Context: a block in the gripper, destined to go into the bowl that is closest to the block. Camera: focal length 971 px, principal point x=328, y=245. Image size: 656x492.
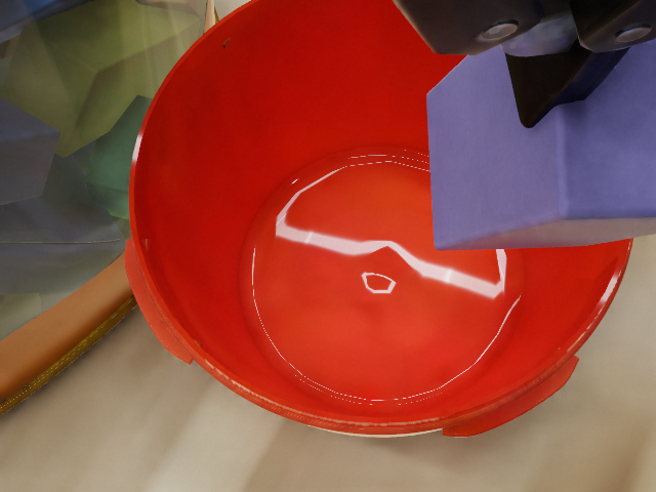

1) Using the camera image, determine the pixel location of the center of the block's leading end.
x=507, y=169

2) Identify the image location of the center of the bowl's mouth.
x=378, y=172

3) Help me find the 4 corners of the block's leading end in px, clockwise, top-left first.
x=424, y=92, x=579, y=90, x=588, y=245, x=432, y=251

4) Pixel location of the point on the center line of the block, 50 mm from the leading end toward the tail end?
x=598, y=133

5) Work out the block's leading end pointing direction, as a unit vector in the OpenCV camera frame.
[-0.15, 0.06, 0.99]

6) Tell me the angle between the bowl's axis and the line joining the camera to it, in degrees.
27 degrees

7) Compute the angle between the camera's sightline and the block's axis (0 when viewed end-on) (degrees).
20 degrees

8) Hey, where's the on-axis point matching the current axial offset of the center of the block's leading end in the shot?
x=377, y=112

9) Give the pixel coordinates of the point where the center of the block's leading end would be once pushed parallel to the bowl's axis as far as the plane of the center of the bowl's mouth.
x=493, y=224

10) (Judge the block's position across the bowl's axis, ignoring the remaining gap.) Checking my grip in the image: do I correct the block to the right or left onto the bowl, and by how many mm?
Left, 32 mm

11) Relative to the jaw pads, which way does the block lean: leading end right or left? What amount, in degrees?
left, 2 degrees

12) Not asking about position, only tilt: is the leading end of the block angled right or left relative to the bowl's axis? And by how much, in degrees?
left, 14 degrees

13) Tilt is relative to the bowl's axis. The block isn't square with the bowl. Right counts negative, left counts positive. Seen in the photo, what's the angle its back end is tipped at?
-14°

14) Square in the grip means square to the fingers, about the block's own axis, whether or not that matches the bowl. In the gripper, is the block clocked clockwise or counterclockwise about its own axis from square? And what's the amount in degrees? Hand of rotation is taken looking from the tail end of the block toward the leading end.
clockwise, 7 degrees

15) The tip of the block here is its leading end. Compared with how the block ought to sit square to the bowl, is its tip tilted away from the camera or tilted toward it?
Away from the camera

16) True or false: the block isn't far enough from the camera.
True

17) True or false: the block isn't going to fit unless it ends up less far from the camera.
False
